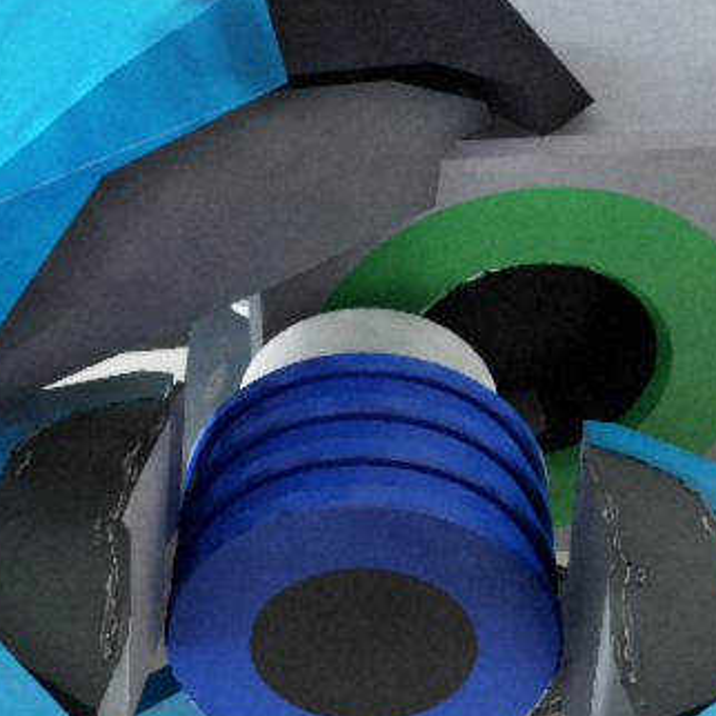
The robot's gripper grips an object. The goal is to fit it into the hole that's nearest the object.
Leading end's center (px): (368,406)
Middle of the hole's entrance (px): (528,372)
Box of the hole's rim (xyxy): [392, 265, 662, 469]
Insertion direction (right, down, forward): [-0.09, -0.62, 0.78]
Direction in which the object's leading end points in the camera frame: [0.02, -0.59, 0.81]
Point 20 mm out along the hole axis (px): (556,486)
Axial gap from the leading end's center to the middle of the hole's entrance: 4.6 mm
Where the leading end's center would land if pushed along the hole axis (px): (364,381)
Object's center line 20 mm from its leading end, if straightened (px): (384,525)
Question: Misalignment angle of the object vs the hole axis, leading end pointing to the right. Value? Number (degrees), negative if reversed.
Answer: 5
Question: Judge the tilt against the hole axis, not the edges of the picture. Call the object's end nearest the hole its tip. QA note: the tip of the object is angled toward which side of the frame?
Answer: Right
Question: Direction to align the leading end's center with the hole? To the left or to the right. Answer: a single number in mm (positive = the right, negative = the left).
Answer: 20.5
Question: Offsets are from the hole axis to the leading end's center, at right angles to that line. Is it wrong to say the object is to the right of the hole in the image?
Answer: Yes
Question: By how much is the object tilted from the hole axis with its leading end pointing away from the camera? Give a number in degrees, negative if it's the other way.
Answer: 3
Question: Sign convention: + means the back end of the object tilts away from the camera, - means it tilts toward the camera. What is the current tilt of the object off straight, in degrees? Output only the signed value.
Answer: -3
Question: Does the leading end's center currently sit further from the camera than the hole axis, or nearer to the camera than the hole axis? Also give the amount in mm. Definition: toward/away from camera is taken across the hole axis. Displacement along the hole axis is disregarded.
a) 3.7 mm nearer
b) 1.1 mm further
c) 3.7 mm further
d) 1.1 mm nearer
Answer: a
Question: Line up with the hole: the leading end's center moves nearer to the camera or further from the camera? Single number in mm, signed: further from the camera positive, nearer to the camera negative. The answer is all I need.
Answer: 3.7
